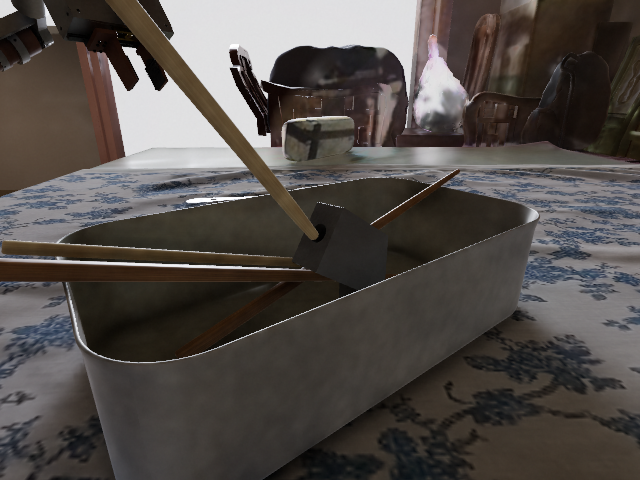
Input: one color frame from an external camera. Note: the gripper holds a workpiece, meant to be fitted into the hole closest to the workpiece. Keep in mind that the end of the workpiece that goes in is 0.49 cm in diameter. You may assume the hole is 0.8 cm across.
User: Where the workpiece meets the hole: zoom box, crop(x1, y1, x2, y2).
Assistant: crop(270, 190, 370, 290)
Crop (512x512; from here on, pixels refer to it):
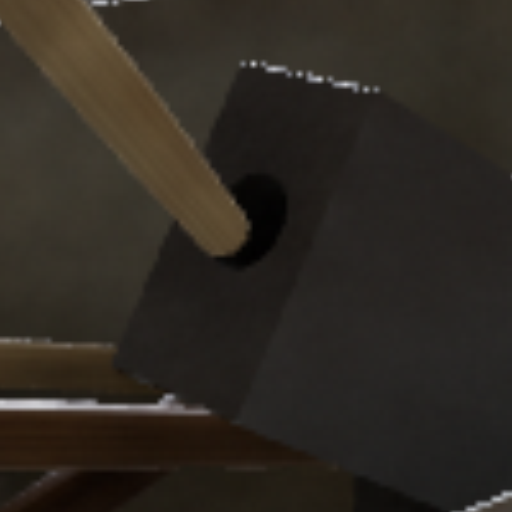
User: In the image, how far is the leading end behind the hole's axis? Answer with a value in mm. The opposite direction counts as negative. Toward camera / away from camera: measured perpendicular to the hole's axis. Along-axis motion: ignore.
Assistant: -4.7
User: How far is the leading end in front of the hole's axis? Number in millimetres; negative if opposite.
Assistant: 4.7
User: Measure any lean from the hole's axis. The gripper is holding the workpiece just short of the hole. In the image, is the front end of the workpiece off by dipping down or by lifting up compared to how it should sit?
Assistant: down
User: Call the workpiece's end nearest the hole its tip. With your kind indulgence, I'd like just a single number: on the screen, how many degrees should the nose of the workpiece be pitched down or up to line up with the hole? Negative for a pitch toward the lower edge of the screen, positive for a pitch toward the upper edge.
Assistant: +17°
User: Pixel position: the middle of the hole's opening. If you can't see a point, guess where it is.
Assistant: [247, 220]
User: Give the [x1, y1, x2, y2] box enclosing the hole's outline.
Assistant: [209, 172, 286, 269]
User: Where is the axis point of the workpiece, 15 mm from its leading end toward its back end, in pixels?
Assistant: [125, 112]
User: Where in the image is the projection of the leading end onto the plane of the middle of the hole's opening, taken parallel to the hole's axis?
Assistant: [273, 261]
